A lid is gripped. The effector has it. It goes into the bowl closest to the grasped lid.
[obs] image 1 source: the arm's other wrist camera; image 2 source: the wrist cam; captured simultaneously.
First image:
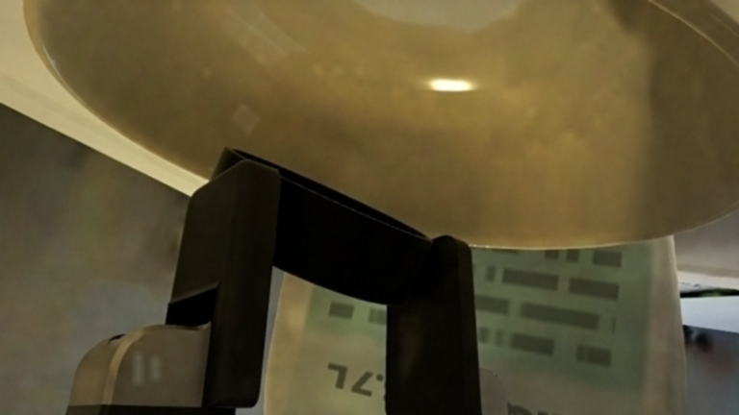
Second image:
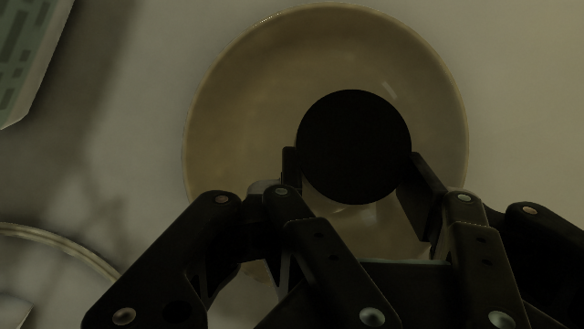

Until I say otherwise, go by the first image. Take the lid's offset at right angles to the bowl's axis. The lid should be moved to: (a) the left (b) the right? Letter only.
b
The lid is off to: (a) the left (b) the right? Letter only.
a
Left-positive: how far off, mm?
8.9 mm
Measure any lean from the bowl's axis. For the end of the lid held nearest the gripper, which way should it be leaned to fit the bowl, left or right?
right
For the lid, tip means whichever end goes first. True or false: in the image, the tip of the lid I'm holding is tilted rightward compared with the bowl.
True
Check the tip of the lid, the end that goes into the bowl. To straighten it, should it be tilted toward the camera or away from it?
Away from it
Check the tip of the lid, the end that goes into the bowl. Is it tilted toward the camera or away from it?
Toward the camera
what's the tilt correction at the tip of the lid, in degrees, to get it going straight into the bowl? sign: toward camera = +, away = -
-17°
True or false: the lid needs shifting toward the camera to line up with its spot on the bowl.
True
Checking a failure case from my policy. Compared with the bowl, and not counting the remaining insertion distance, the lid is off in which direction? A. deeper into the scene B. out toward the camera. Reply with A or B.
A
